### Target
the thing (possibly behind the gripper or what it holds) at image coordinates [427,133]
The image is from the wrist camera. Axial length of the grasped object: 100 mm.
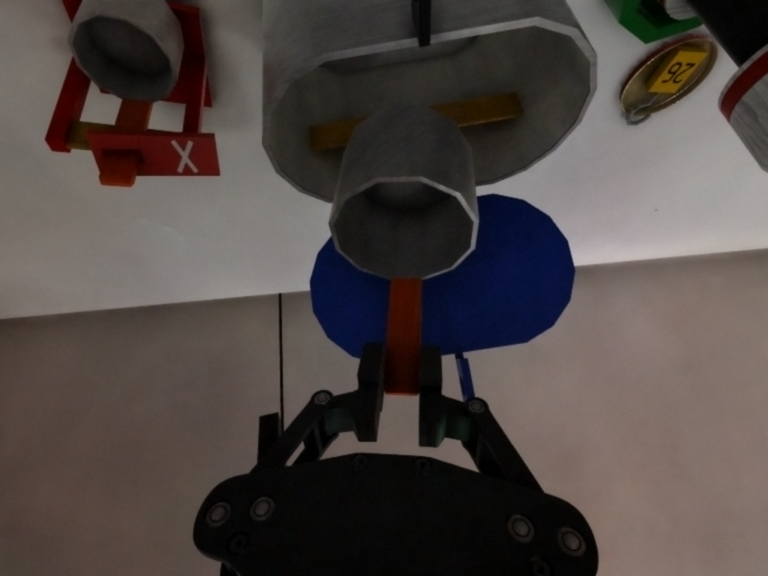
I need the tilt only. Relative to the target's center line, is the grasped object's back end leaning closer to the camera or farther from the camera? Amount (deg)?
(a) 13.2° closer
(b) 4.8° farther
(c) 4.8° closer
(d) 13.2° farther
a

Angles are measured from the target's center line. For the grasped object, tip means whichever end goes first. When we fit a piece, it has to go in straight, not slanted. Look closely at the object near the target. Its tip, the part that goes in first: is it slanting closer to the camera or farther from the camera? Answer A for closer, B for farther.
B

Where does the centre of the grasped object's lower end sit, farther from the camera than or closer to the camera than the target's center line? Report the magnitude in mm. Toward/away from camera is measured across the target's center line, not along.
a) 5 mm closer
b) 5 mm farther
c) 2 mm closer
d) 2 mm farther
b

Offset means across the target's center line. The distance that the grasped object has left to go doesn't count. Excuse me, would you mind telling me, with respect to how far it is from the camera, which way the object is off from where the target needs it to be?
Too far from the camera

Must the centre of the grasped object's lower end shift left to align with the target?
no

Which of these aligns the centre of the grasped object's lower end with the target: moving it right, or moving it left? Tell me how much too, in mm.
right, 12 mm

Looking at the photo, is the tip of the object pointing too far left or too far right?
It's pointing too far right.

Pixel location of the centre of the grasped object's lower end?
(406, 165)

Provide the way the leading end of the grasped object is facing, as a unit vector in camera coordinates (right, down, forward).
[0.07, -0.81, 0.58]

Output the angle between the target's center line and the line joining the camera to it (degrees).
44.8°

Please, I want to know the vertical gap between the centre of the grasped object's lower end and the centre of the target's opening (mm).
10 mm

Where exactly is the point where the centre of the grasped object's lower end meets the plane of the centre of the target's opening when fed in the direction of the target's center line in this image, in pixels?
(403, 148)
